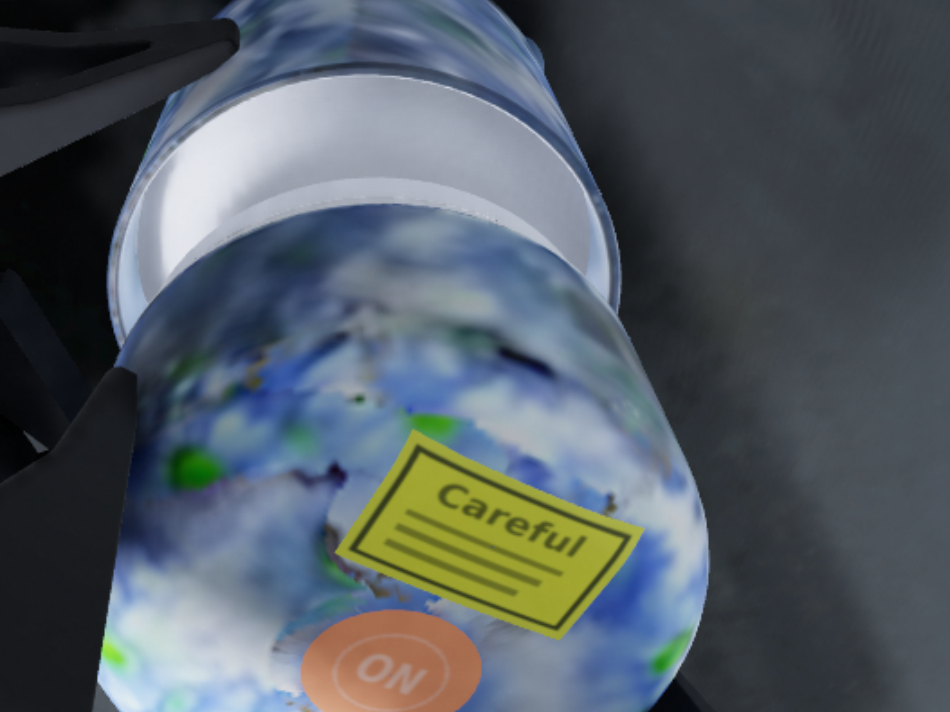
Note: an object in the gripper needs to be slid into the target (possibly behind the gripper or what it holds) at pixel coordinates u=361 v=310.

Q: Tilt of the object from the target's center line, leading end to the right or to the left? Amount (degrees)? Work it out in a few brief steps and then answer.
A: Leading end at [369, 388]
50 mm back along its center line: [385, 605]
If it were straight, that would be at [374, 611]
The difference has a component of 11.3 px to the right
At about 7.34 px/mm, that's 11.3 / 7.34 = 1.5 mm
Its tail end leans asin(1.5 / 50) = 2° that way, so its leading end points to the left
=> Left, 2 degrees

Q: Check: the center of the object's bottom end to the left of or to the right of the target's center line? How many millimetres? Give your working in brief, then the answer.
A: Leading end at [369, 388], target at [361, 310]
Gap along the axis ≈ 4.2 mm
Pushed straight in, it lands at [368, 374]
Its miss has a component of 6.2 px to the right
Scale that way ≈ 5.68 px/mm
Offset = 6.2 / 5.68 = 1.1 mm
=> Right, 1.1 mm

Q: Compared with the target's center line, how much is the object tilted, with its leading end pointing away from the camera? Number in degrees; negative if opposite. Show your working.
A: If it were straight, the object would be seen about 37° from end-on
It's seen about 36° from end-on
Its tail end leans 37 - 36 = 1° nearer to the camera, so its leading end points further from the camera
=> 1

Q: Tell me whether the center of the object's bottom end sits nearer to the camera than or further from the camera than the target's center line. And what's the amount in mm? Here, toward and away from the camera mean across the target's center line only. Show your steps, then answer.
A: Leading end at [369, 388], target at [361, 310]
Gap along the axis ≈ 4.2 mm
Pushed straight in, it lands at [368, 374]
Its miss has a component of 63.8 px further from the camera
Scale that way ≈ 4.65 px/mm
Offset = 63.8 / 4.65 = 13.7 mm
=> Further, 13.7 mm
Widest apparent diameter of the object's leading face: 468 px
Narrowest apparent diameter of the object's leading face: 379 px
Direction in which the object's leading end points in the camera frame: [0.00, -0.53, 0.85]
